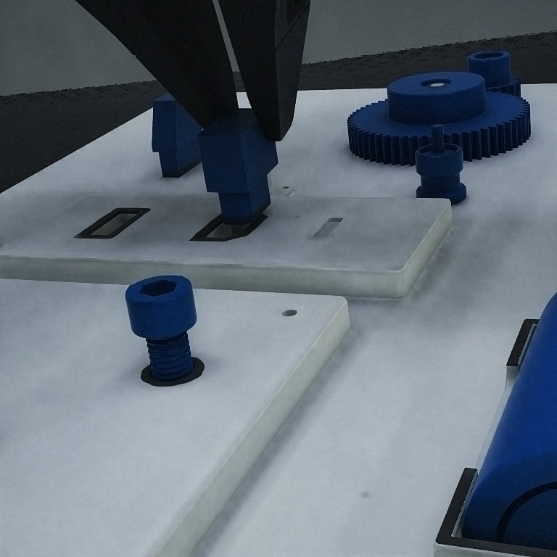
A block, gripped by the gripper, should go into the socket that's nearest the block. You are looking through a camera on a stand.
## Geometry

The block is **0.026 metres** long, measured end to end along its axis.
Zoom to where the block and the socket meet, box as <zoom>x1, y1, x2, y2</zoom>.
<zoom>150, 40, 370, 260</zoom>
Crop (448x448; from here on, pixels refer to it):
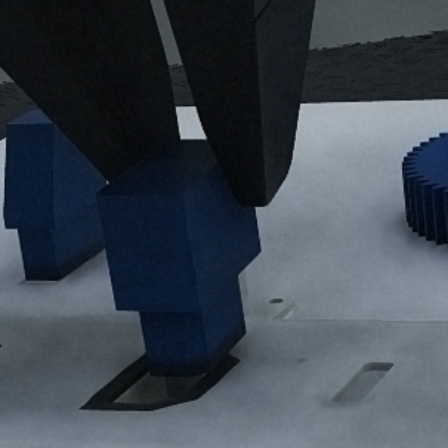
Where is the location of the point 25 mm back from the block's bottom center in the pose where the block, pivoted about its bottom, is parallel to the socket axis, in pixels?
[176, 168]
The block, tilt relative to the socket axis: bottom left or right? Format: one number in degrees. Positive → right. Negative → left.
1
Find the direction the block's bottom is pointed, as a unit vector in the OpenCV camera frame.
[0.13, 0.89, 0.44]
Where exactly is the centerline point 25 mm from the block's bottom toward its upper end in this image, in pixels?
[173, 172]
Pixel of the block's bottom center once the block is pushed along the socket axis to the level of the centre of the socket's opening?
[203, 365]
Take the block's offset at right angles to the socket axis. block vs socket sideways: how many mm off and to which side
5.1 mm, right
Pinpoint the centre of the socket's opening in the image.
[166, 377]
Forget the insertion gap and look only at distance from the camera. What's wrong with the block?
Too far from the camera.
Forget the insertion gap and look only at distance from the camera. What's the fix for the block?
Move it toward the camera.
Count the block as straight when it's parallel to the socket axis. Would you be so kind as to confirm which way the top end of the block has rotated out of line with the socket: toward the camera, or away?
Toward
